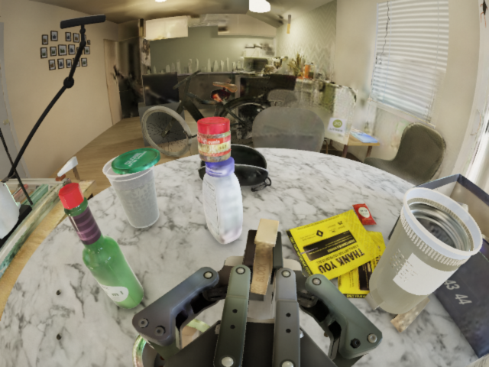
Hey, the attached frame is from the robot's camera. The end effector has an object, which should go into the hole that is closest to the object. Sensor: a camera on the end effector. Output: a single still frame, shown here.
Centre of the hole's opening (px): [256, 288]
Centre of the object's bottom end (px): [260, 283]
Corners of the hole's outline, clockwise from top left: [248, 275], [266, 277], [265, 301], [245, 299]
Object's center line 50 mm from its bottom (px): [264, 252]
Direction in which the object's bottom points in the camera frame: [-0.02, 0.84, 0.54]
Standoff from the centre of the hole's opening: 0.0174 m
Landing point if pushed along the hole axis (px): [259, 291]
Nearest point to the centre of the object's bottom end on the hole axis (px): [257, 279]
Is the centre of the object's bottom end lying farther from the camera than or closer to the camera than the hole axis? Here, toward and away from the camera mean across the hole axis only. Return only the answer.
Closer
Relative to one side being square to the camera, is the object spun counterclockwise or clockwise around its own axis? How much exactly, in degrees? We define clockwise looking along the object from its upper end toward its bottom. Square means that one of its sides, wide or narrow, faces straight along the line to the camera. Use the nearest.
Clockwise, 4°
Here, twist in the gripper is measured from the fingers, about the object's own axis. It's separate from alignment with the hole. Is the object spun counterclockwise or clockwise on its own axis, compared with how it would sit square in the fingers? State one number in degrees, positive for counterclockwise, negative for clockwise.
-8
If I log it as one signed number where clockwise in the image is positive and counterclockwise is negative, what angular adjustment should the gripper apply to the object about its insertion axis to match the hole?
-7°
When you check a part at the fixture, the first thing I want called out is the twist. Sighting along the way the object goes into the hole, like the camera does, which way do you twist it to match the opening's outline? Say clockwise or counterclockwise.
counterclockwise
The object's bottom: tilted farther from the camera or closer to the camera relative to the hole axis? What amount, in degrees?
Farther, 1°
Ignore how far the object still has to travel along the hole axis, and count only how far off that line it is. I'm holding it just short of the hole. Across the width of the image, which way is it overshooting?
To the right.
